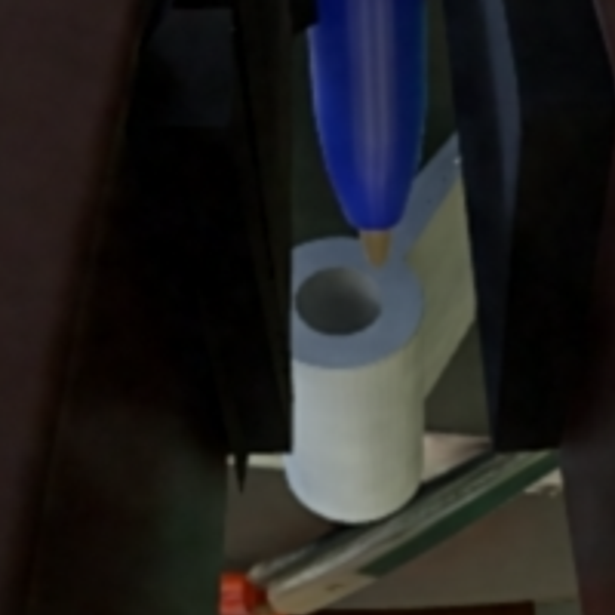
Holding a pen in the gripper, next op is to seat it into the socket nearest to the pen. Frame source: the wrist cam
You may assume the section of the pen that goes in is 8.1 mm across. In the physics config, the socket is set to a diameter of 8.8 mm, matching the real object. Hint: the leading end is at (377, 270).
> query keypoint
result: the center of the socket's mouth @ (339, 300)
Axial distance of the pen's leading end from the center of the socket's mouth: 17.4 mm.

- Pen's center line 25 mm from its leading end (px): (367, 53)
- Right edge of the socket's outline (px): (383, 298)
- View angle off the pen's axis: 38.9°
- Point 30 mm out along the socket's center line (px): (323, 103)
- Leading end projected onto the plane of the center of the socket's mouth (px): (382, 369)

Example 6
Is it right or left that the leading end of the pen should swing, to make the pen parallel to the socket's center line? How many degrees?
Left, 0.2°

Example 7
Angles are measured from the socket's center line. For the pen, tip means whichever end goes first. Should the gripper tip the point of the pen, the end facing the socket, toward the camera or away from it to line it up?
Away from it

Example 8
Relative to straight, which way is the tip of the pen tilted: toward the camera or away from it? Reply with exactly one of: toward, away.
toward

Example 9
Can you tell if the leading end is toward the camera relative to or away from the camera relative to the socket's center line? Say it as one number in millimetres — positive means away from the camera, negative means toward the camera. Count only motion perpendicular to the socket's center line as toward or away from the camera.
-8.7
